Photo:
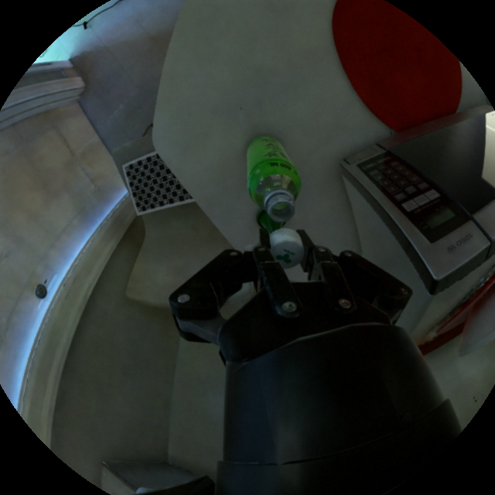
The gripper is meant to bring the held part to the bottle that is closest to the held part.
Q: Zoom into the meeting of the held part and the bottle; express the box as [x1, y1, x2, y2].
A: [230, 170, 340, 280]
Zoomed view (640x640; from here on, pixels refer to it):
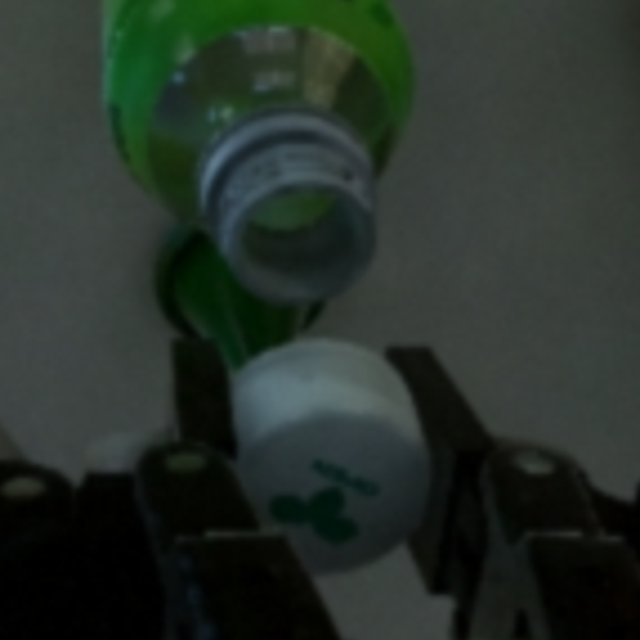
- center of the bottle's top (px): x=302, y=246
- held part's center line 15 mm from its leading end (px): x=325, y=490
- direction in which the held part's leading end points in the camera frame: [0.01, -0.61, 0.79]
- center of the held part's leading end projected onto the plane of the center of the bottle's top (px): x=280, y=278
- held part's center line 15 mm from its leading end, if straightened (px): x=325, y=499
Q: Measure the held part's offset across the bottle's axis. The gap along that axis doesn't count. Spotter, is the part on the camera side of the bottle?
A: No
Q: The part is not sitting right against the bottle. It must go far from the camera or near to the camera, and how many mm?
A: Near to the camera, by 5 mm.
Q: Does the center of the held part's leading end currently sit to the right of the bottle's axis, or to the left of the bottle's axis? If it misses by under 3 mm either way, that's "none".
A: left
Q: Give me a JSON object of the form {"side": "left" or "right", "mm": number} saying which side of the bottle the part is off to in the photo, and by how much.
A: {"side": "left", "mm": 5}
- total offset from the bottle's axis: 7 mm
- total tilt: 6°
